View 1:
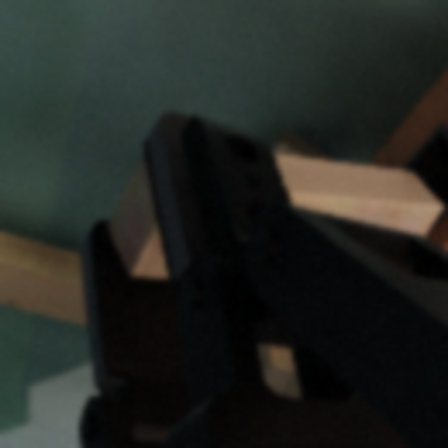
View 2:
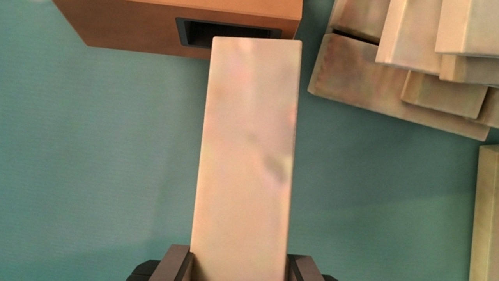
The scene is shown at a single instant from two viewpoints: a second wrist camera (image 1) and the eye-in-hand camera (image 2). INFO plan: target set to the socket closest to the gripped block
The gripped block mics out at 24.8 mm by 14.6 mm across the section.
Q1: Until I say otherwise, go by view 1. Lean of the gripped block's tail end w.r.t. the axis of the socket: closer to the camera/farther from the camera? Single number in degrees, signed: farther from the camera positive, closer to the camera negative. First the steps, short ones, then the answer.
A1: If it were straight, the gripped block would be seen about 39° from end-on
It's seen about 41° from end-on
Its tail end leans 41 - 39 = 2° farther from the camera, so its leading end points closer to the camera
Final answer: 2
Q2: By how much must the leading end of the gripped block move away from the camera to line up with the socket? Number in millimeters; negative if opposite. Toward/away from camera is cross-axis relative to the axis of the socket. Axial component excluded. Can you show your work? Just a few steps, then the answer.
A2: View 1: leading end at (403, 226), socket at (426, 188)
View 2: leading end at (258, 47), socket at (228, 38)
Let g be the gap along the axis, d the offset away from view 1's camera, and s the offset downward in view 1
s ≈ 9.6 mm
In view 1 it looks 5.3 mm out along the axis: 0.61 g + 0.79 d - 0.03 s = 5.3
In view 2 it looks 1.6 mm out along the axis: 0.9 g + 0.28 d - 0.34 s = 1.6
Solving: g = 4.2 mm, d = 3.8 mm
Final answer: -3.8
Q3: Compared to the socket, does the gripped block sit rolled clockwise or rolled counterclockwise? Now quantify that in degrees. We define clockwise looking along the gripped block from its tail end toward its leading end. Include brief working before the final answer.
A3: Across its leading end, its midline runs from (378, 262) to (429, 188)
Matched to the socket, that would run from (374, 256) to (433, 193)
So it's rolled about 9° counterclockwise
Final answer: counterclockwise, 9°
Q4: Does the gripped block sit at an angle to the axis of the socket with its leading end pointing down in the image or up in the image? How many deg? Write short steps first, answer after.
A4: Leading end at (403, 226)
50 mm back along its center line: (243, 216)
If it were straight, that would be at (250, 226)
The difference has a component of 10.0 px up in the image
At about 4.77 px/mm, that's 10.0 / 4.77 = 2.1 mm
Its tail end leans asin(2.1 / 50) = 2° that way, so its leading end points down in the image
Final answer: down, 2°
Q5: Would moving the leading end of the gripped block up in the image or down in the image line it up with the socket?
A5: up
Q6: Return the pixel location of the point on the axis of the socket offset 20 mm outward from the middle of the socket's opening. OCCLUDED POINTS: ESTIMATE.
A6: (374, 186)
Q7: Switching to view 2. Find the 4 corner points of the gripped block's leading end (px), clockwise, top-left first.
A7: (212, 35), (302, 39), (300, 58), (221, 54)
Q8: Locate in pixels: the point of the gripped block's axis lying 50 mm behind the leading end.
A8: (243, 221)
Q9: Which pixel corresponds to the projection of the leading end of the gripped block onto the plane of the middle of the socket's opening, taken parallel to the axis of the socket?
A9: (260, 34)
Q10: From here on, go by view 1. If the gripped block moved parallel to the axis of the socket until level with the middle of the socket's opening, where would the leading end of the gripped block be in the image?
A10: (413, 226)
